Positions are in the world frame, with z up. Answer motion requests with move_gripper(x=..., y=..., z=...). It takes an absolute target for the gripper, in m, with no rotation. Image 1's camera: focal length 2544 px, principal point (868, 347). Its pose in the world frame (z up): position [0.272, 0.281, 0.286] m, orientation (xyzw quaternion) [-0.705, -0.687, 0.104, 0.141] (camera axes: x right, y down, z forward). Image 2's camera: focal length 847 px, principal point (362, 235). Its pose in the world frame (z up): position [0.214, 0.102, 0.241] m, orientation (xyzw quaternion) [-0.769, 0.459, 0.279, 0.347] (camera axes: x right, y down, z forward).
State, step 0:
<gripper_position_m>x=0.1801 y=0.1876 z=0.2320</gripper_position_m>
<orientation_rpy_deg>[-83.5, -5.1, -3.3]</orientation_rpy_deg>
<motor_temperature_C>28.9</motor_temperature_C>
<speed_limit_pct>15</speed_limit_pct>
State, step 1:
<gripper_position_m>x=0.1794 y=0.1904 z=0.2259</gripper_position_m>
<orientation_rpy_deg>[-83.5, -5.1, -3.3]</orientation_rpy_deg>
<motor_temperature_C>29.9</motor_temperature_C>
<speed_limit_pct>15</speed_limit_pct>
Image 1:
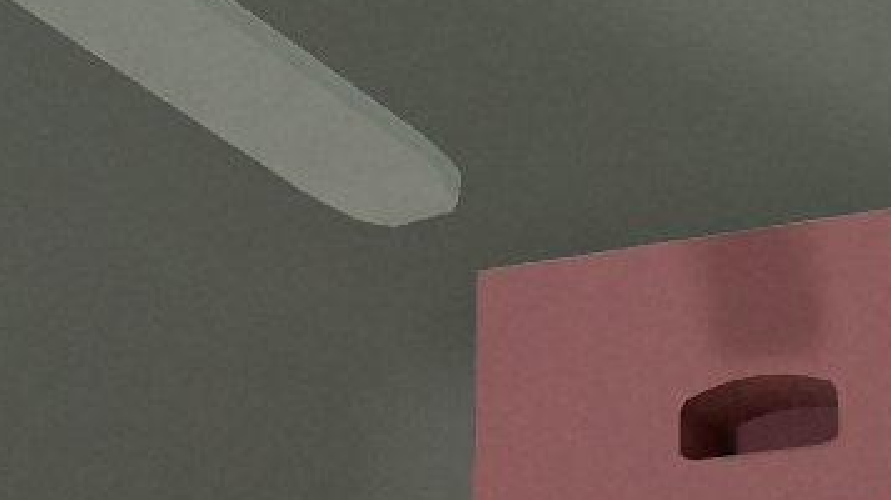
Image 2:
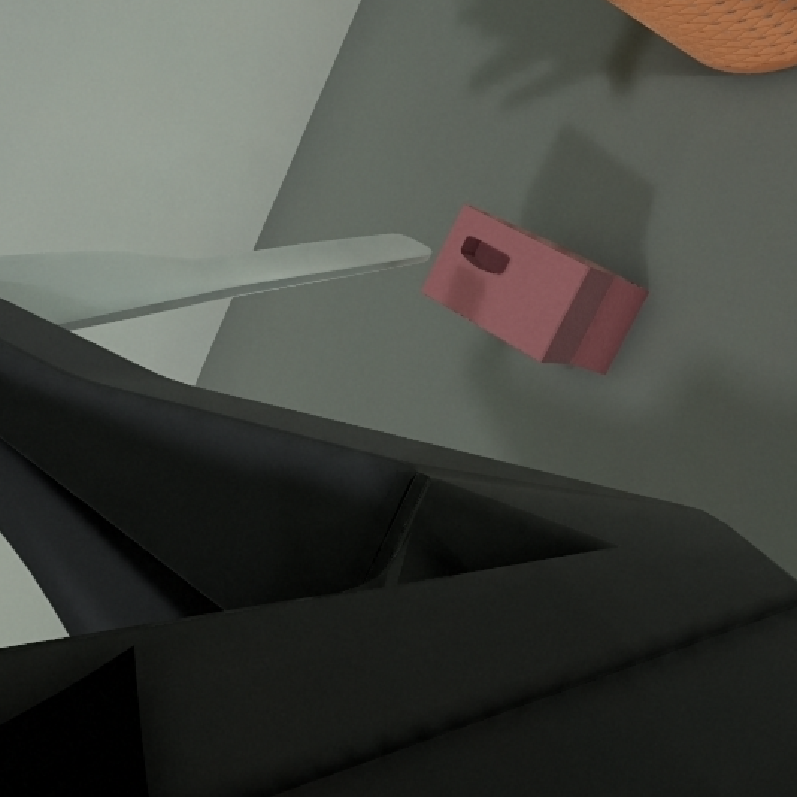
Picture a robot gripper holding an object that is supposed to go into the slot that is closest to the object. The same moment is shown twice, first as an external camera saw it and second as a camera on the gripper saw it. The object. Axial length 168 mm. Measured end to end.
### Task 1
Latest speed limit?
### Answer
15%
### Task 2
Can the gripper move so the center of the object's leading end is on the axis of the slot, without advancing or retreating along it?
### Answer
move_gripper(x=0.1804, y=0.1969, z=0.2284)
